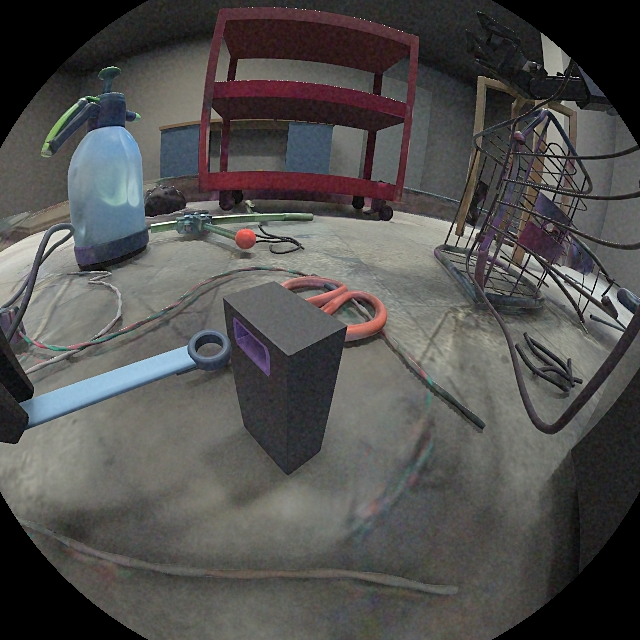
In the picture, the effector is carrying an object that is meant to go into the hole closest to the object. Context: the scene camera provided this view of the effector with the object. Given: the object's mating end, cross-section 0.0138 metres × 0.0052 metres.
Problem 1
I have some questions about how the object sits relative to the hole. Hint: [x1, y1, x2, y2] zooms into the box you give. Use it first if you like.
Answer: [60, 170, 330, 440]
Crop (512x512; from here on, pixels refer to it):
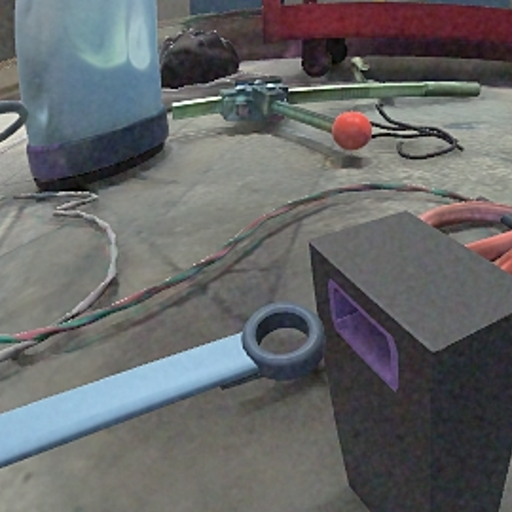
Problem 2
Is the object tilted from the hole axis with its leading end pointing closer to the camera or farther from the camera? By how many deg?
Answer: Closer, 5°
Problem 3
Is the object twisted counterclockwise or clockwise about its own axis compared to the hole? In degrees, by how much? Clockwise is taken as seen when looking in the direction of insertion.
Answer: Clockwise, 11°
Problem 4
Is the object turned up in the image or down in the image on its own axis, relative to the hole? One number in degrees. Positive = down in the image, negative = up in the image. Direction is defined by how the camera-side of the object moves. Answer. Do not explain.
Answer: 11
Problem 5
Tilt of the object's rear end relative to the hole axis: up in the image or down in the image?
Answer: Up
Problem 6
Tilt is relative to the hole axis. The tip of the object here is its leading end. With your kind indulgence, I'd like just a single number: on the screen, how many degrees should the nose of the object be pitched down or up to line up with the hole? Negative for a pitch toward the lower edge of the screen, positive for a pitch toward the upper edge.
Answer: +4°
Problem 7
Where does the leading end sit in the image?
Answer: x=321, y=327
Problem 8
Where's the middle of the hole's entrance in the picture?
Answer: x=360, y=333
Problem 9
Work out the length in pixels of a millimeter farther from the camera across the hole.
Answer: 2.2
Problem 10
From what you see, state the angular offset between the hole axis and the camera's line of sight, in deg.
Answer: 68°
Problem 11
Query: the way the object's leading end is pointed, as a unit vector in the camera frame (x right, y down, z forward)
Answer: [0.78, -0.28, 0.56]
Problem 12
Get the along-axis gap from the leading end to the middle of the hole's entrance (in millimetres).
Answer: 6 mm
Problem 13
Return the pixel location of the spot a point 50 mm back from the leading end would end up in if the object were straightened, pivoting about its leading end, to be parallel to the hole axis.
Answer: x=46, y=445
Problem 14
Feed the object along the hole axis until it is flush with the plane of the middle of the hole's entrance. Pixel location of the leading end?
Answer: x=350, y=315
